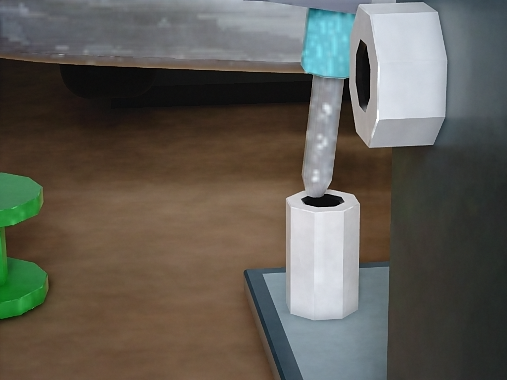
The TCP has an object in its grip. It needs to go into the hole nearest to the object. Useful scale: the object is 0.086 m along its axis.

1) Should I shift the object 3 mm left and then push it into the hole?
Not yet. That move goes the wrong way. Tilt the object's upper end 6° left, pivoting on its bottom. Shift the object 3 mm right. Then push it straight in.
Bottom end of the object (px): x=314, y=195
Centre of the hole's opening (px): x=322, y=200
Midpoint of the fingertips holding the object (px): x=375, y=0
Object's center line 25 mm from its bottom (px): x=323, y=119
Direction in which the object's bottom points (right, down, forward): [-0.10, 0.94, 0.31]
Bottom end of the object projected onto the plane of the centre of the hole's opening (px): x=314, y=200
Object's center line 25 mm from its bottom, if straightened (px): x=315, y=118
